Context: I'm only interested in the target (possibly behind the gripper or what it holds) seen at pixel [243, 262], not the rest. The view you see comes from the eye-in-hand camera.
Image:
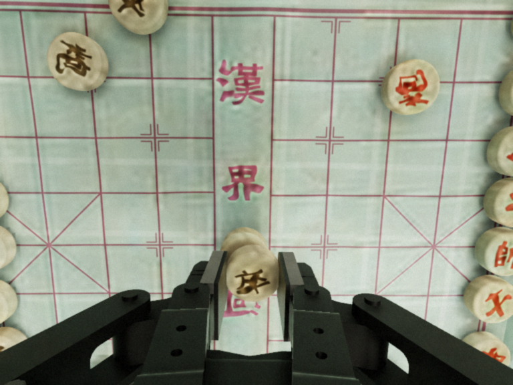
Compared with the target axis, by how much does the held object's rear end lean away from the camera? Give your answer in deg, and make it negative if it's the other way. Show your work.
If it were straight, the held object would be seen about 24° from end-on
It's seen about 30° from end-on
Its rear end leans 30 - 24 = 6° further from the camera, so its leading end points nearer to the camera
=> +6
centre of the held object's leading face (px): (252, 267)
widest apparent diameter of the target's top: 51 px
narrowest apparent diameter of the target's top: 47 px
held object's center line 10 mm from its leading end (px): (252, 279)
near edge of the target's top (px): (244, 237)
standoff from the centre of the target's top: 4.8 mm
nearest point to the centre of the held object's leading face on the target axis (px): (243, 266)
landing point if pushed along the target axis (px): (252, 263)
